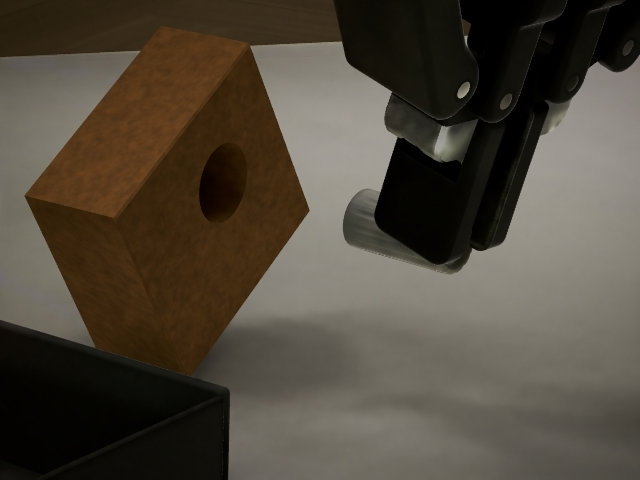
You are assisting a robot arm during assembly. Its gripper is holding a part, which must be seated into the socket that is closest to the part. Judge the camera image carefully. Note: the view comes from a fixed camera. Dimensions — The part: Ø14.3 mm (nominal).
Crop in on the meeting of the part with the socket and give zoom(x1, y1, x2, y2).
zoom(170, 100, 460, 390)
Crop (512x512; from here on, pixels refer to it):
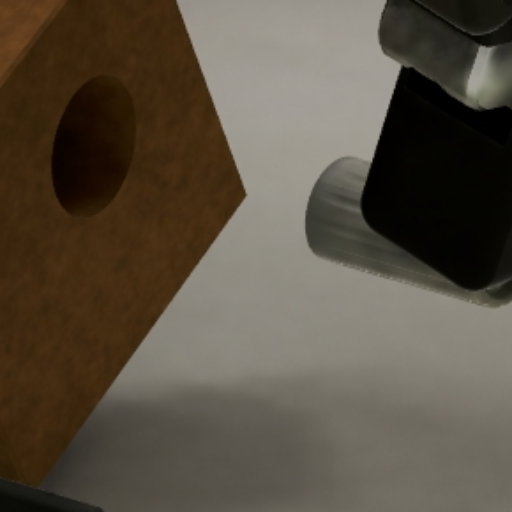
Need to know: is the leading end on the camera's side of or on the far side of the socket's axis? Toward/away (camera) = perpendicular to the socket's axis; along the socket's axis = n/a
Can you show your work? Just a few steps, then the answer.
Leading end at (337, 208), socket at (94, 146)
Gap along the axis ≈ 31.5 mm
Pushed straight in, it lands at (142, 162)
Its miss has a component of 50.1 px away from the camera
Scale that way ≈ 4.05 px/mm
Offset = 50.1 / 4.05 = 12.4 mm
=> far side
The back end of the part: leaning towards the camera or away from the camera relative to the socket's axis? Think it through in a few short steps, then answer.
If it were straight, the part would be seen about 60° from end-on
It's seen about 54° from end-on
Its back end leans 60 - 54 = 6° towards the camera, so its leading end points away from the camera
=> towards
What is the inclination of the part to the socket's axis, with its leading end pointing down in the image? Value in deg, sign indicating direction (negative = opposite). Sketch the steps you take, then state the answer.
Leading end at (337, 208)
10 mm back along its center line: (397, 226)
If it were straight, that would be at (402, 223)
The difference has a component of 3.8 px down in the image
At about 7.65 px/mm, that's 3.8 / 7.65 = 0.5 mm
Its back end leans asin(0.5 / 10) = 3° that way, so its leading end points up in the image
=> -3
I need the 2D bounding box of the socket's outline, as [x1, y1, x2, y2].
[51, 75, 136, 218]
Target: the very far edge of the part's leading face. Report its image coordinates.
(368, 215)
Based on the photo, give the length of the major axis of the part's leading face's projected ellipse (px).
108 px
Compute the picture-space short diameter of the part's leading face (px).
63 px
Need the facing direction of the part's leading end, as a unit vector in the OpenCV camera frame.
[-0.77, -0.24, 0.60]
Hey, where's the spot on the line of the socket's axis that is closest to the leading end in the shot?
(292, 193)
